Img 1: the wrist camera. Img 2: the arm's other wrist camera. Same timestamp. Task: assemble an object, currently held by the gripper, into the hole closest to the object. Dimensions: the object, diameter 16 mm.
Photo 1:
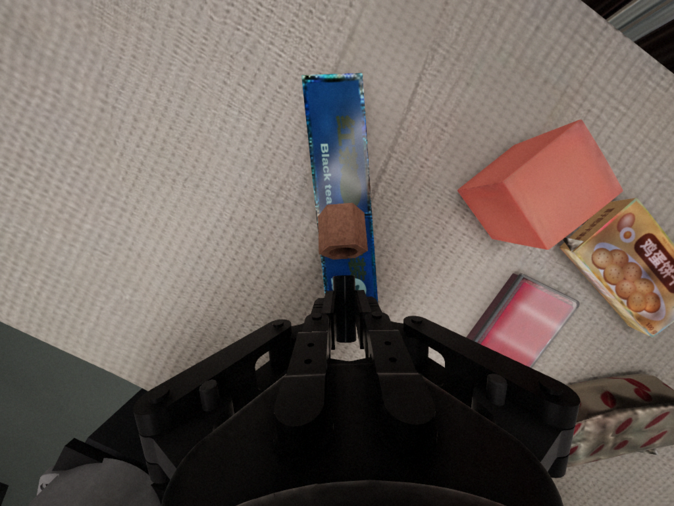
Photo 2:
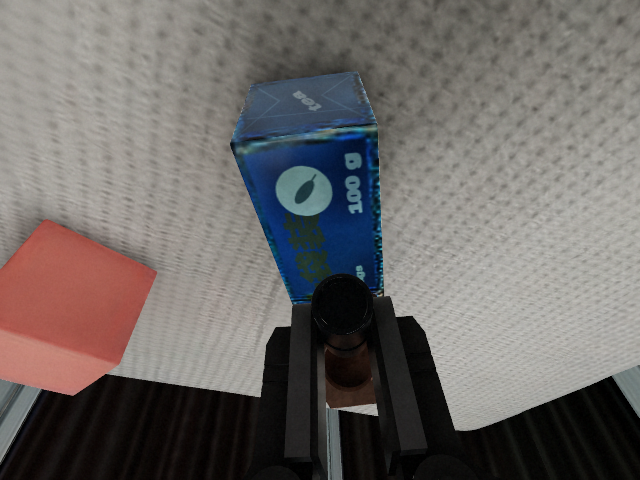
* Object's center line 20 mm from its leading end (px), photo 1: x=344, y=304

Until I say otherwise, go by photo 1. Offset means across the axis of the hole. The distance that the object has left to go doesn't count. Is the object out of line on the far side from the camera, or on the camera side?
On the far side from the camera, 11 mm.

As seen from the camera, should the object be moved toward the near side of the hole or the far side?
near
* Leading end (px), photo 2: x=345, y=333

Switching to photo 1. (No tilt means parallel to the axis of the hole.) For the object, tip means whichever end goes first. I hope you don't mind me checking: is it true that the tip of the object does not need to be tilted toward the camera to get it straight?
Yes

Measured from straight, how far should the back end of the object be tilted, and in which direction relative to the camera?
9°, toward the camera
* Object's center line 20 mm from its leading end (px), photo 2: x=344, y=322

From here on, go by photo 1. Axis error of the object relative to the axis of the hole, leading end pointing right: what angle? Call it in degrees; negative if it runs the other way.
1

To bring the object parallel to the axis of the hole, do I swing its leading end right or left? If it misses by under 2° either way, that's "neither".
neither
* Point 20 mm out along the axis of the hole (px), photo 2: x=347, y=369
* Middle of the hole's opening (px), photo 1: x=343, y=252
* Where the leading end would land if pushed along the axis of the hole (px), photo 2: x=346, y=333
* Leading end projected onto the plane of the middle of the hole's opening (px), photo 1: x=342, y=257
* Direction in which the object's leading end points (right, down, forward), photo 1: [-0.03, -0.98, 0.18]
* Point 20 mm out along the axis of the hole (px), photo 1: x=345, y=281
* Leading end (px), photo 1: x=343, y=276
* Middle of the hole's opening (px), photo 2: x=348, y=363
